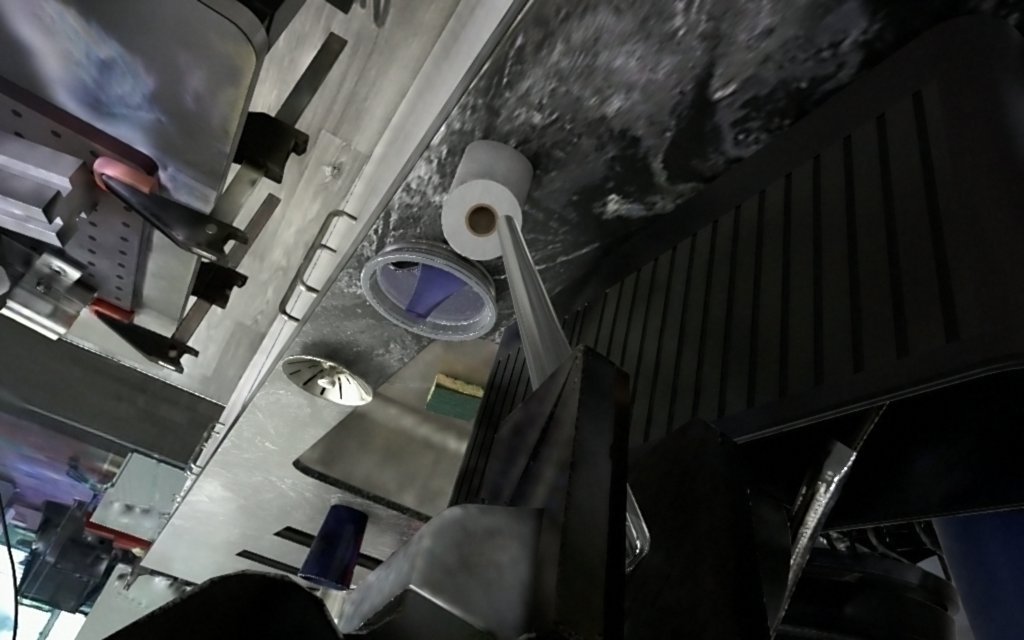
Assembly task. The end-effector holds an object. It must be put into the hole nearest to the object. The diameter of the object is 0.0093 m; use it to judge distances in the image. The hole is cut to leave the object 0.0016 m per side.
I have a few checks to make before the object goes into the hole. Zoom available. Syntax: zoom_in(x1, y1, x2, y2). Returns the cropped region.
zoom_in(440, 160, 560, 280)
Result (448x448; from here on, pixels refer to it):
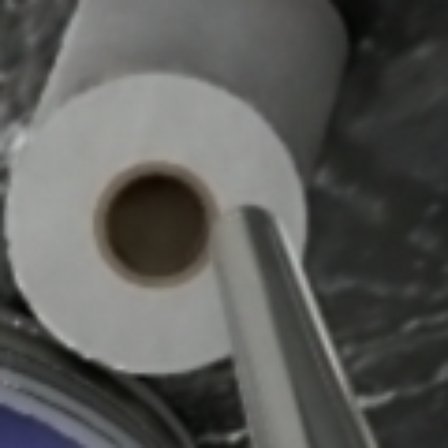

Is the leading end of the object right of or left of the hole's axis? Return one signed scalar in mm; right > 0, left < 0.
10

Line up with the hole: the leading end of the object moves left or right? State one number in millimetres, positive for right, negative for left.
-10

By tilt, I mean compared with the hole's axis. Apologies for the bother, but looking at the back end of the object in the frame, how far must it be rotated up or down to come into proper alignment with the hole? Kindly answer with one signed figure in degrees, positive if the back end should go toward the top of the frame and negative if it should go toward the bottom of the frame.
+2°

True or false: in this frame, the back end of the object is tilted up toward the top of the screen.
False

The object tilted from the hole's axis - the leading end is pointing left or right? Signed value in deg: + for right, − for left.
0

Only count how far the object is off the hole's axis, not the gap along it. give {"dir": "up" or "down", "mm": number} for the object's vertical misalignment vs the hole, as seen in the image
{"dir": "down", "mm": 1}

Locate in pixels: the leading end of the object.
x=247, y=244

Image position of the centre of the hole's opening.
x=157, y=225

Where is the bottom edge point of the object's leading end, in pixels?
x=247, y=284

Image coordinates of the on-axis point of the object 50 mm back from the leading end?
x=276, y=333

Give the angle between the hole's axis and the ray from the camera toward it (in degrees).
8°

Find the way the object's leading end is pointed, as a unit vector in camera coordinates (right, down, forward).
[-0.06, -0.31, 0.95]

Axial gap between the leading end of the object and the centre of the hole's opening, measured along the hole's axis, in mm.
Unclear when looking along the axis: probably 0 to 15 mm. A side view would settle it.

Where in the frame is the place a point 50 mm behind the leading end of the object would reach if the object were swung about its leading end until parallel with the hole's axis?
x=278, y=317

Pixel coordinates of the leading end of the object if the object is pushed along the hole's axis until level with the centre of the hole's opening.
x=243, y=234
